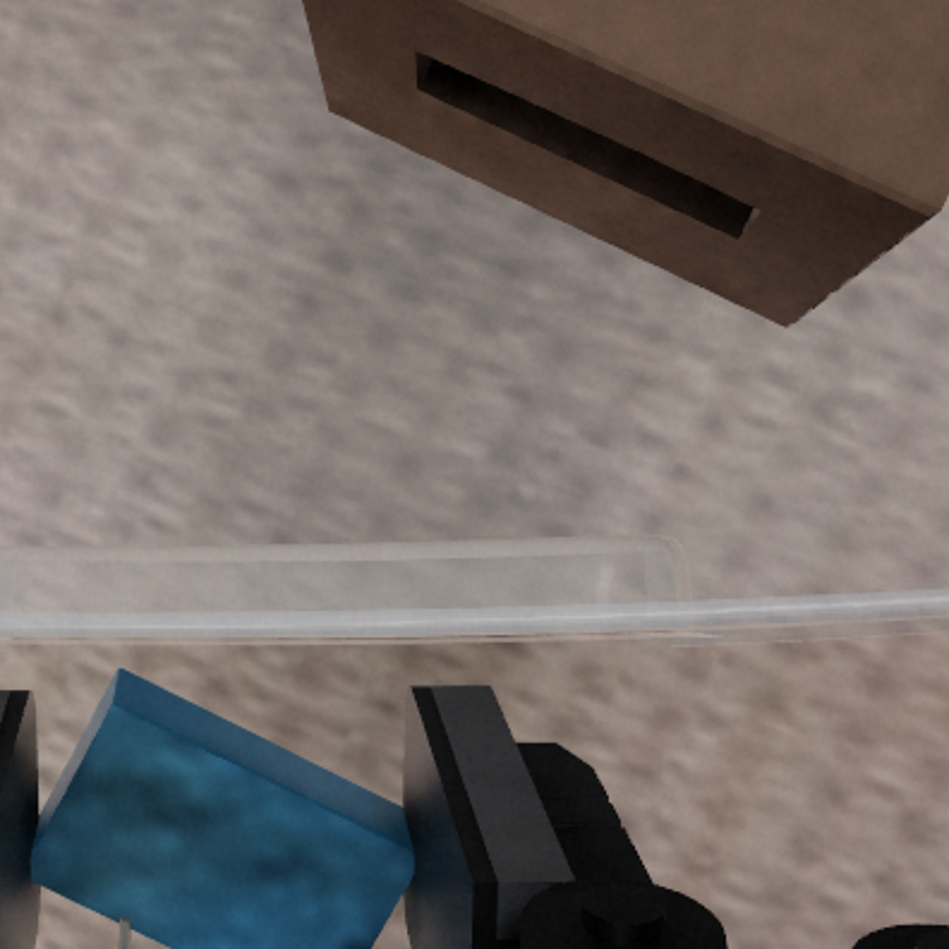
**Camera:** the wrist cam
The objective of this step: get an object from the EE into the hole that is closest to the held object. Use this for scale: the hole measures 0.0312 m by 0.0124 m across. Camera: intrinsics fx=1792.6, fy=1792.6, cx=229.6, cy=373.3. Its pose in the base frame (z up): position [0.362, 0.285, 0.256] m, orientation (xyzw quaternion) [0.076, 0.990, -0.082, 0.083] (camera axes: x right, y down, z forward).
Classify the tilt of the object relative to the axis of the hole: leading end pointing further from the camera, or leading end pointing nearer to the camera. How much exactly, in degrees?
12° nearer

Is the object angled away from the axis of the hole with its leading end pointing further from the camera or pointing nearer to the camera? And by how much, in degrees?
12° nearer

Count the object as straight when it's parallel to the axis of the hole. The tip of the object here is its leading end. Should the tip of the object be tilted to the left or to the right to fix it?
The tip should be tilted to the left.

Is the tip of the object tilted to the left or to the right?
The tip is tilted to the right.
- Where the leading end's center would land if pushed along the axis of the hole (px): (579, 146)

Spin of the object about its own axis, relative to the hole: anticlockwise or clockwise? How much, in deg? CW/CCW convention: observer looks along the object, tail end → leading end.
14° clockwise

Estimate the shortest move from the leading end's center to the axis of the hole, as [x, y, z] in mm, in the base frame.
[0.0, 0.0, 0.2]
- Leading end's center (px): (268, 758)

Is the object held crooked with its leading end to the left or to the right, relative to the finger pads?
Right
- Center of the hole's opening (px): (580, 146)

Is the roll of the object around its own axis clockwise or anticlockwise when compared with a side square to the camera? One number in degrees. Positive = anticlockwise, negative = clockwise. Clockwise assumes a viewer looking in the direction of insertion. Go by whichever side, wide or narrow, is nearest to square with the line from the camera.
-12
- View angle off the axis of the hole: 76°
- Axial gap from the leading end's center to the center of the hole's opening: 58.2 mm
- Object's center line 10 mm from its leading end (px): (213, 857)
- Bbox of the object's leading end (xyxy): [112, 664, 424, 856]
